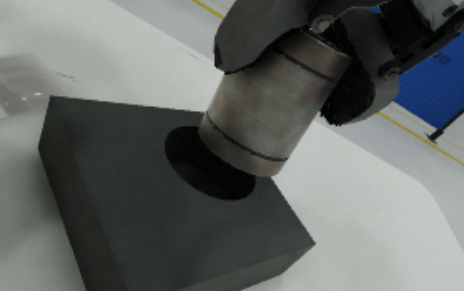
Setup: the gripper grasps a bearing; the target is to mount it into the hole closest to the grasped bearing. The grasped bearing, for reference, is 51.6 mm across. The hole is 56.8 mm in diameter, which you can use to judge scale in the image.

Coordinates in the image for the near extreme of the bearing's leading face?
(229, 165)

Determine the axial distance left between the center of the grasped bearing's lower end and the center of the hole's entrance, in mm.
13.5 mm

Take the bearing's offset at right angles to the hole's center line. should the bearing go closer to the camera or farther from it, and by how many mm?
closer to the camera, 6.6 mm

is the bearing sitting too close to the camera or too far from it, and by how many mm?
too far from the camera, 6.6 mm

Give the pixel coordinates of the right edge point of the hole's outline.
(253, 189)

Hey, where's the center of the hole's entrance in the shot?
(213, 161)

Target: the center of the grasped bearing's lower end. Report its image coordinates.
(240, 148)

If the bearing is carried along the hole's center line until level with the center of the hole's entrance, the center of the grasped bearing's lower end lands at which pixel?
(229, 164)

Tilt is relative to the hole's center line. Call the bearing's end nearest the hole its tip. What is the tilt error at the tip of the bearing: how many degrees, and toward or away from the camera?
8° toward the camera

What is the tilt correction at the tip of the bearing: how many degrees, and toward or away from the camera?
8° away from the camera

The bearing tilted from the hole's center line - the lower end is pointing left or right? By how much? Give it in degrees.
Right, 6 degrees

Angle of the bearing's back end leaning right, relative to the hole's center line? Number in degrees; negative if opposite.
-6

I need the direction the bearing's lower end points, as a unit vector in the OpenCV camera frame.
[-0.48, 0.76, 0.45]

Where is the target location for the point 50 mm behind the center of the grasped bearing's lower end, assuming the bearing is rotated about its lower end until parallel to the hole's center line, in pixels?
(292, 76)
